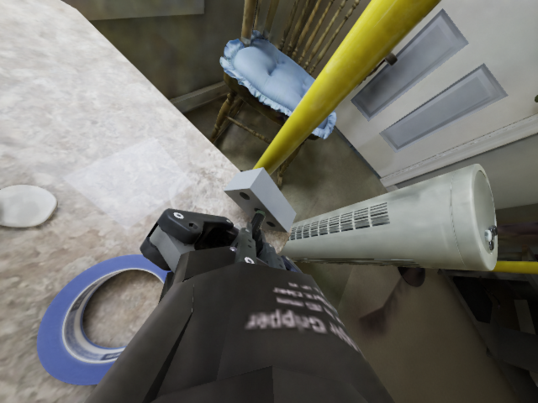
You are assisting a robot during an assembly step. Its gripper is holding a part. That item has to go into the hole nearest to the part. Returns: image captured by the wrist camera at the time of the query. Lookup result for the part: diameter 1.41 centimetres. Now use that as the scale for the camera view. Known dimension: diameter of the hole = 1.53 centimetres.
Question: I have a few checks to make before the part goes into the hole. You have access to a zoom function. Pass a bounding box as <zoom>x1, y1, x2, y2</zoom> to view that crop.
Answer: <zoom>210, 170, 310, 270</zoom>
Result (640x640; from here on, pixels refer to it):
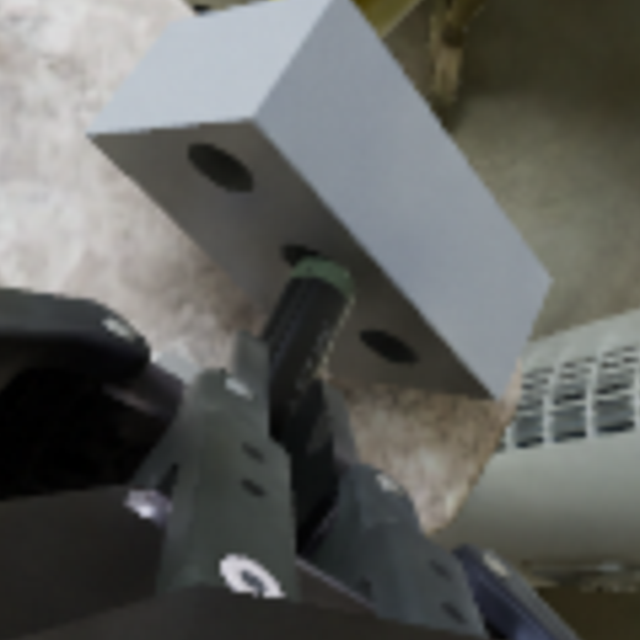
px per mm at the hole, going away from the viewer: 1.8
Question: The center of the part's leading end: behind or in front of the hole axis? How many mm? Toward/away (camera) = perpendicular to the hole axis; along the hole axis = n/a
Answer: Hard to tell from this view: somewhere between 15 mm in front and 2 mm in front. I'd look again from closer, or from another side.
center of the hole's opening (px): (311, 265)
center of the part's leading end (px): (327, 276)
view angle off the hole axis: 67°
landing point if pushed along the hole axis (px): (334, 263)
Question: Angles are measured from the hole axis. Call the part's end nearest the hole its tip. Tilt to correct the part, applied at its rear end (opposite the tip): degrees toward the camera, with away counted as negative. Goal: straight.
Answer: -15°
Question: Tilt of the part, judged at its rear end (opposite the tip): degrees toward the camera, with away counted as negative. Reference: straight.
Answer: 15°
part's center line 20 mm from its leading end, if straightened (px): (282, 356)
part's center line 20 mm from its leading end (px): (291, 348)
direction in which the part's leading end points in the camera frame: [0.32, -0.65, 0.69]
